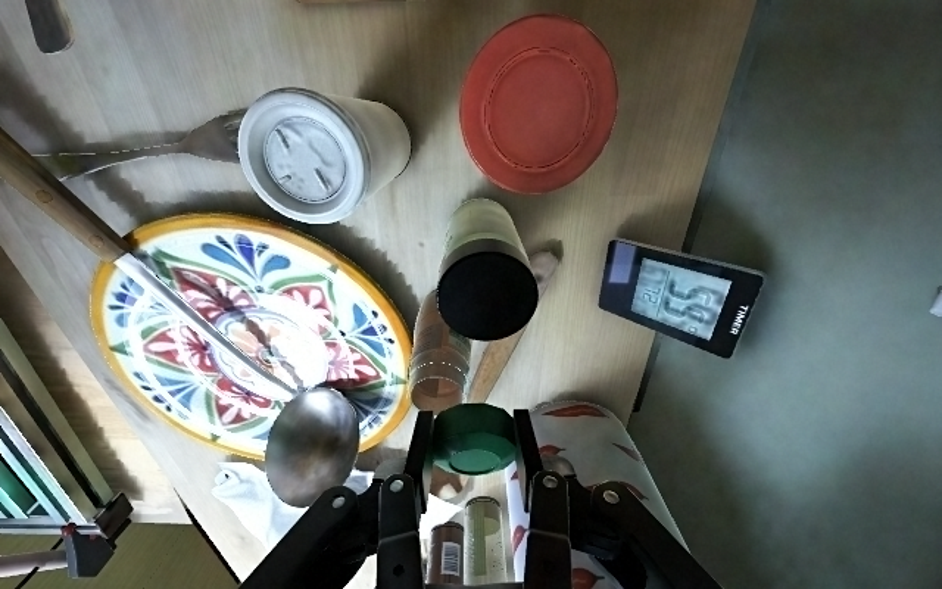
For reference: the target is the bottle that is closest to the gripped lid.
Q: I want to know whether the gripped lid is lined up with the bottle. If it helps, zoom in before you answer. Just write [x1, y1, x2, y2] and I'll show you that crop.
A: [370, 290, 570, 490]
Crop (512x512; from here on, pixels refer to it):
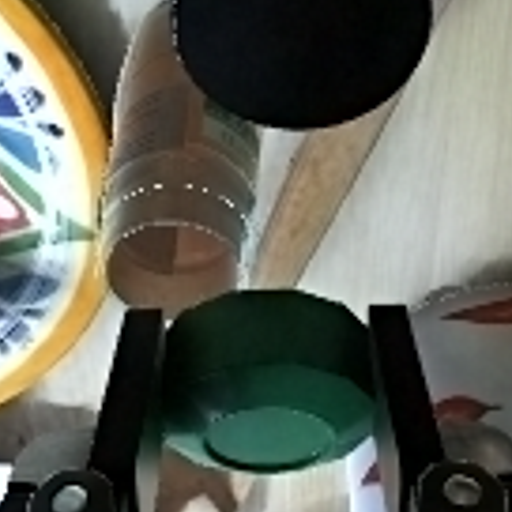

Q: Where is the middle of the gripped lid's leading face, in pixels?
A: (265, 350)

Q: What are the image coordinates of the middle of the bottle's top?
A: (173, 276)

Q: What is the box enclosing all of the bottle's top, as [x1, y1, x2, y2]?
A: [96, 217, 249, 330]

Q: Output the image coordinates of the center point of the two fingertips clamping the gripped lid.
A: (266, 344)

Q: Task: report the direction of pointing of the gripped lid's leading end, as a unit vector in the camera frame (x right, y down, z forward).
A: [-0.02, -0.61, 0.79]

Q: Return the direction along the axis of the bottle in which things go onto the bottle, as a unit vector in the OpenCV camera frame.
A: [-0.01, -0.47, 0.88]

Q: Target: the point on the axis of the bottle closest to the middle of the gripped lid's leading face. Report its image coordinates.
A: (161, 384)

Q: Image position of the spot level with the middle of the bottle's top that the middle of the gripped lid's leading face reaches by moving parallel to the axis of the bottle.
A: (264, 244)

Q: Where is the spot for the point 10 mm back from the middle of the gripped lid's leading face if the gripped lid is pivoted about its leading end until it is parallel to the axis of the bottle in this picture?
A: (266, 395)

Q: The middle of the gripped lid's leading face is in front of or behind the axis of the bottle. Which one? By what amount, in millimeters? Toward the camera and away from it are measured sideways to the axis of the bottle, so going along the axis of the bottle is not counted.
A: 10.9 mm in front

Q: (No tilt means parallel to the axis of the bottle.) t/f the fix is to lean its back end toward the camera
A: true

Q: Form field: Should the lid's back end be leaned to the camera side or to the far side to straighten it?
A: The back end should be leaned 9° to the camera side.

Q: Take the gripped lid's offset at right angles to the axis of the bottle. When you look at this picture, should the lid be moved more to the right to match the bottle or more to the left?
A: left
